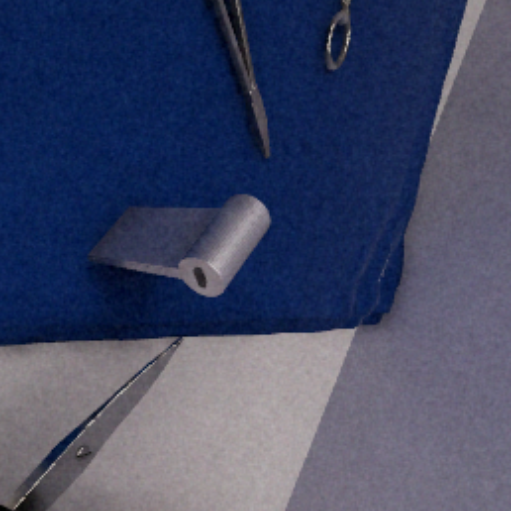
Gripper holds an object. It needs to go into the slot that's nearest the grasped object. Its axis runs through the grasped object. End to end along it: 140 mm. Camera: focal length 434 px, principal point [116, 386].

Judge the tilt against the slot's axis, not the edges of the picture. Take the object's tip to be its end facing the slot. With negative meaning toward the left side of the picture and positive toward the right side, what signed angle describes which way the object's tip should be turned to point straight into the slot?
-6°
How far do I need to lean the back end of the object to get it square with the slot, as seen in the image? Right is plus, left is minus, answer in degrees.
6°
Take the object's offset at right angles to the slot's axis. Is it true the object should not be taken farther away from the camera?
No
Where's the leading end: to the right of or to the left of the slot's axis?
right
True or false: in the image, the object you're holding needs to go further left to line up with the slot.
True
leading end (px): [182, 338]
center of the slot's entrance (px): [200, 277]
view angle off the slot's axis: 57 degrees
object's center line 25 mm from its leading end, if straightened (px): [136, 400]
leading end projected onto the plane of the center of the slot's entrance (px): [221, 284]
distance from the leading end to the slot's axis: 7.7 mm
